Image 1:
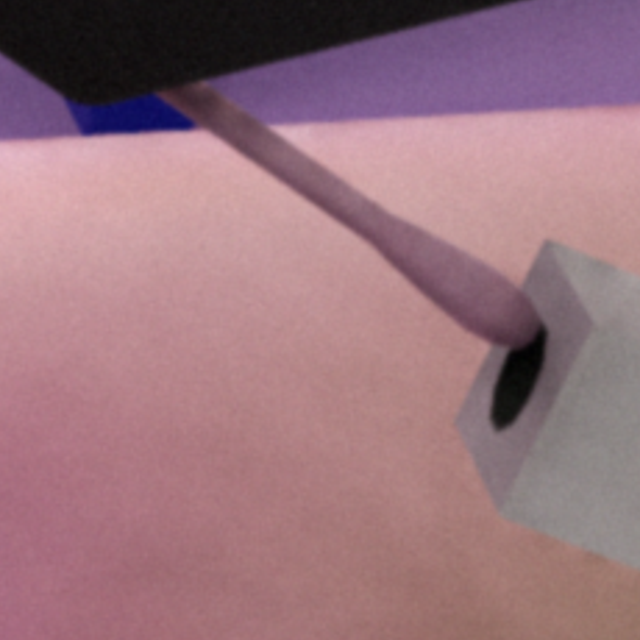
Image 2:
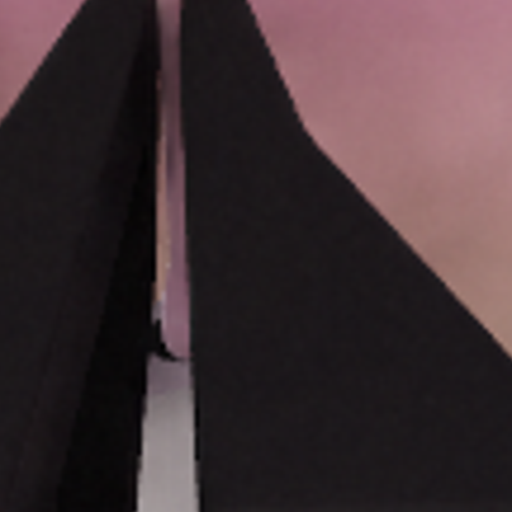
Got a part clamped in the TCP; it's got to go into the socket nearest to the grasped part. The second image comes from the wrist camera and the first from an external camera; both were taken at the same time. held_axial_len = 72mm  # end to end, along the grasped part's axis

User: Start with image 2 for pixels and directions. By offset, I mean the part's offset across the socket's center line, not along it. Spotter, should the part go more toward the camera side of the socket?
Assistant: No
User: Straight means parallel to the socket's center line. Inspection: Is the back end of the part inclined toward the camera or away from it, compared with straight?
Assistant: The back end is inclined 15° toward the camera.
